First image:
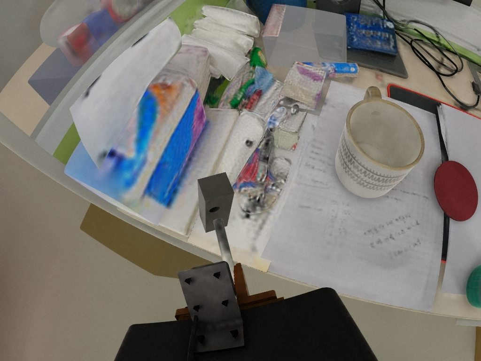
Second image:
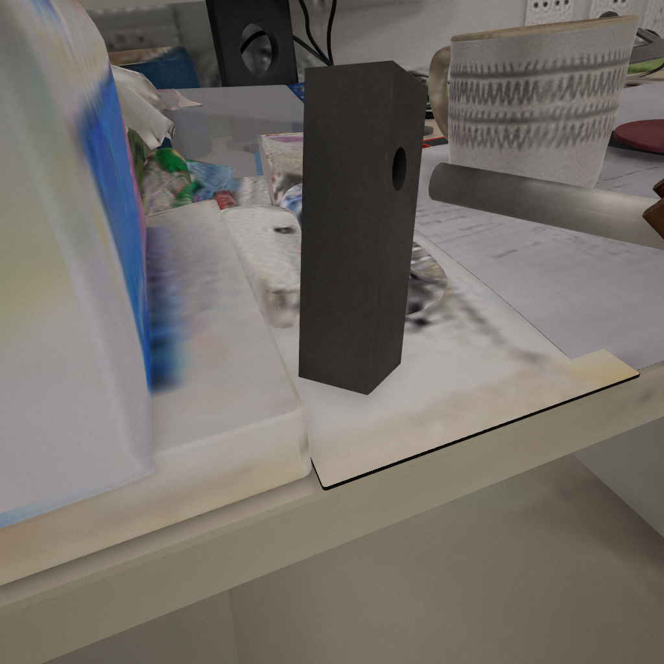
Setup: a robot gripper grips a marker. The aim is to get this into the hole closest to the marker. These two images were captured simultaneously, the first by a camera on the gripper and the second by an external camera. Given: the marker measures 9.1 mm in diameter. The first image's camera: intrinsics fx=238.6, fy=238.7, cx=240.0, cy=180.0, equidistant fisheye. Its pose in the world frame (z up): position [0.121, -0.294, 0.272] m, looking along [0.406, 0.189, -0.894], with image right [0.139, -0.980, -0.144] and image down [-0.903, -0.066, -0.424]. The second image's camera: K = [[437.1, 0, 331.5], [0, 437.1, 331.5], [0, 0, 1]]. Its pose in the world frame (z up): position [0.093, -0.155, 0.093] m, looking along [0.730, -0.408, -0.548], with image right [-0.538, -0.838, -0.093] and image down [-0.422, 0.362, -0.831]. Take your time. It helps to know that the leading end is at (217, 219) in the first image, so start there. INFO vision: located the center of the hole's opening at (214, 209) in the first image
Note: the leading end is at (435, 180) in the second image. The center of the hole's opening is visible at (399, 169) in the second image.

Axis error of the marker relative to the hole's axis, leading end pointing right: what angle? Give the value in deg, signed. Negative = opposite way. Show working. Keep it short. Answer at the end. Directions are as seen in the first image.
Leading end at (217, 219)
50 mm back along its center line: (230, 271)
If it were straight, that would be at (237, 269)
The difference has a component of 7.1 px left
At about 1.13 px/mm, that's 7.1 / 1.13 = 6.3 mm
Its rear end leans asin(6.3 / 50) = 7° that way, so its leading end points right
Final answer: 7

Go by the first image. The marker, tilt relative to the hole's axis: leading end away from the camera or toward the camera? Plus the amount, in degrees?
7° toward

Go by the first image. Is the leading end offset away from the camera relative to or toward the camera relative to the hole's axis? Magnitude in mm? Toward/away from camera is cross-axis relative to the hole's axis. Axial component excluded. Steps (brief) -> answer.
The first image: leading end at (217, 219), hole at (214, 209)
The second image: leading end at (435, 180), hole at (399, 169)
Let g be the gap along the axis, d the offset away from the first image's camera, and s the offset to the right in the first image
s ≈ -0.5 mm
In the first image it looks 9.7 mm out along the axis: 0.92 g + 0.38 d = 9.7
In the second image it looks 2.5 mm across the axis (down is positive): 0.99 d - 0.13 s = 2.5
Solving: g = 9.5 mm, d = 2.5 mm
Final answer: 2.5 mm away
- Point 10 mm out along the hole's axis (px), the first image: (218, 218)
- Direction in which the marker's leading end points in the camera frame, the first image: [-0.25, -0.90, 0.35]
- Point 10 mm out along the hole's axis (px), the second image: (438, 170)
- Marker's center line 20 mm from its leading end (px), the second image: (517, 196)
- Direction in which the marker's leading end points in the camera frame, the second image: [-0.82, -0.34, 0.46]
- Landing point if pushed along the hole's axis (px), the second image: (398, 179)
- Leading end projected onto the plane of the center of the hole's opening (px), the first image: (214, 210)
